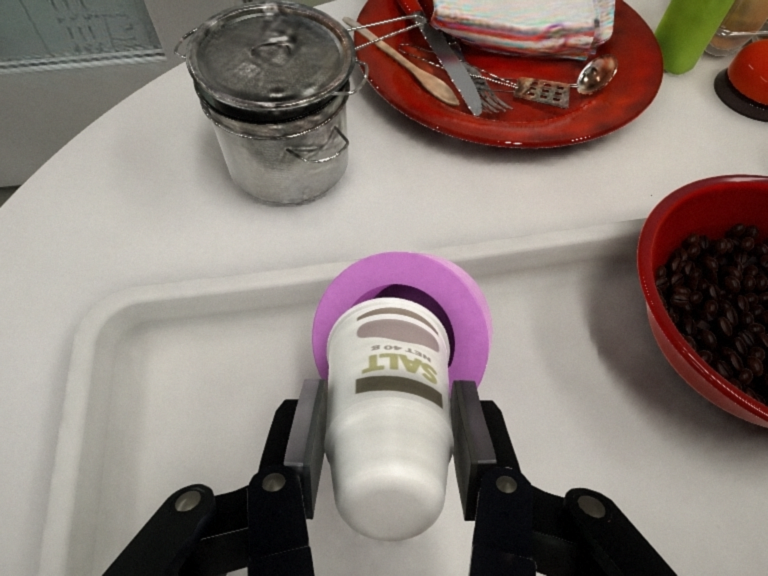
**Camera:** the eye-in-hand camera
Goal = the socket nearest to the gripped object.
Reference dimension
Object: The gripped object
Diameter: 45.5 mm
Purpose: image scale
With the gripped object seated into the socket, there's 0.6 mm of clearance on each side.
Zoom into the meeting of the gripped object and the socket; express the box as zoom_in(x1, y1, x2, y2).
zoom_in(170, 200, 520, 550)
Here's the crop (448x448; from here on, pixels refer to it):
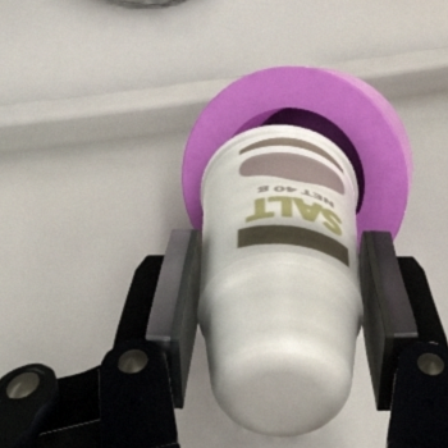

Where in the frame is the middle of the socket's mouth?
(289, 182)

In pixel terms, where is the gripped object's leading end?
(279, 192)

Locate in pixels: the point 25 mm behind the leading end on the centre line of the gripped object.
(279, 247)

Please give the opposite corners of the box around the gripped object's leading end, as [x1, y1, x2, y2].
[201, 124, 356, 253]

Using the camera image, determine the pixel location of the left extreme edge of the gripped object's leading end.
(202, 198)

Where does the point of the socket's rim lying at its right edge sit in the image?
(364, 185)

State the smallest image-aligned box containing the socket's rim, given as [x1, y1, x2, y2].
[218, 107, 364, 256]

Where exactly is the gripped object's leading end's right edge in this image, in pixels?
(357, 185)

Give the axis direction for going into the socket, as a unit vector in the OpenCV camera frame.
[0.24, -0.06, 0.97]

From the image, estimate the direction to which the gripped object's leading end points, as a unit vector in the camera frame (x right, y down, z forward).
[0.00, -0.46, 0.89]

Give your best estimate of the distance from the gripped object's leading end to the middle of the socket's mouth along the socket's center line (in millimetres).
13.1

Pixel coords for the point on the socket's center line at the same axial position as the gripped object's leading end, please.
(279, 189)

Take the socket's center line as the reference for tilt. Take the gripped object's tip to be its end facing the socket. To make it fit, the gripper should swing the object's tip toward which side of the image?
Right

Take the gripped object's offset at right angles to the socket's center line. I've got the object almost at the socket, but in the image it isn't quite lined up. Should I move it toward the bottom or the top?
top

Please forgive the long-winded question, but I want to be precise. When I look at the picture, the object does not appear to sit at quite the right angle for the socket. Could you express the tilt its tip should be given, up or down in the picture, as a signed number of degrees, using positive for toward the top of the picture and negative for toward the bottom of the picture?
-24°

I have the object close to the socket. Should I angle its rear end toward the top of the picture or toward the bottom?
Top
